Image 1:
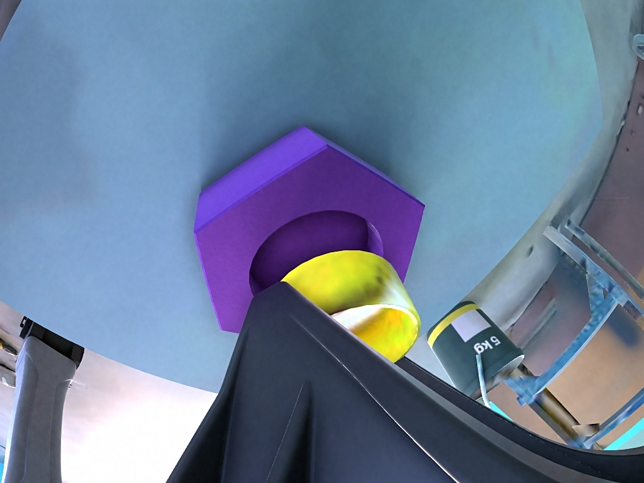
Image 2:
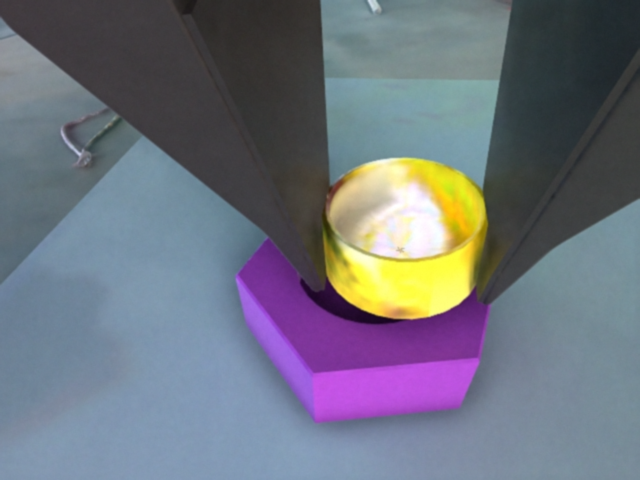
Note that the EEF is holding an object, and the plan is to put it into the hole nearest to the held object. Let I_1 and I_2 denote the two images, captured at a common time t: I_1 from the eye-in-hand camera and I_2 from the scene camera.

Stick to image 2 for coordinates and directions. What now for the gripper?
Swing the object's back end 4° right and 4° away from the camera, pivoting on its leading end. Shift the object 7 mm left and 2 mm away from the camera. Then push it straight in.
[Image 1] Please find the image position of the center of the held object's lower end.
(335, 302)
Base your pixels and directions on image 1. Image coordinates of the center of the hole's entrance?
(319, 272)
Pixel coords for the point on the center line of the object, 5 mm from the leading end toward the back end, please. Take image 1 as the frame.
(340, 315)
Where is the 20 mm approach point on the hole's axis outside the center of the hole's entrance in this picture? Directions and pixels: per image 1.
(345, 326)
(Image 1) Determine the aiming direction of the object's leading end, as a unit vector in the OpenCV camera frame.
[-0.22, -0.56, 0.80]
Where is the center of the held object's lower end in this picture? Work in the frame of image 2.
(399, 257)
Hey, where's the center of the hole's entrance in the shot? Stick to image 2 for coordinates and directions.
(370, 263)
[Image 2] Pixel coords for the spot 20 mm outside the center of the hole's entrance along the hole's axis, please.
(375, 204)
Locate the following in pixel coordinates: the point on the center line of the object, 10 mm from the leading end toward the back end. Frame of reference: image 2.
(401, 229)
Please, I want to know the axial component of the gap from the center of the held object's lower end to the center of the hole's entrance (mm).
6
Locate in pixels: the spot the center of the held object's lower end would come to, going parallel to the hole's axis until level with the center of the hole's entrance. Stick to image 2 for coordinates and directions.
(397, 273)
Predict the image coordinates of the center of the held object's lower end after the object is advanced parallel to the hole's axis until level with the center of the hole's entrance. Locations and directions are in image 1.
(329, 288)
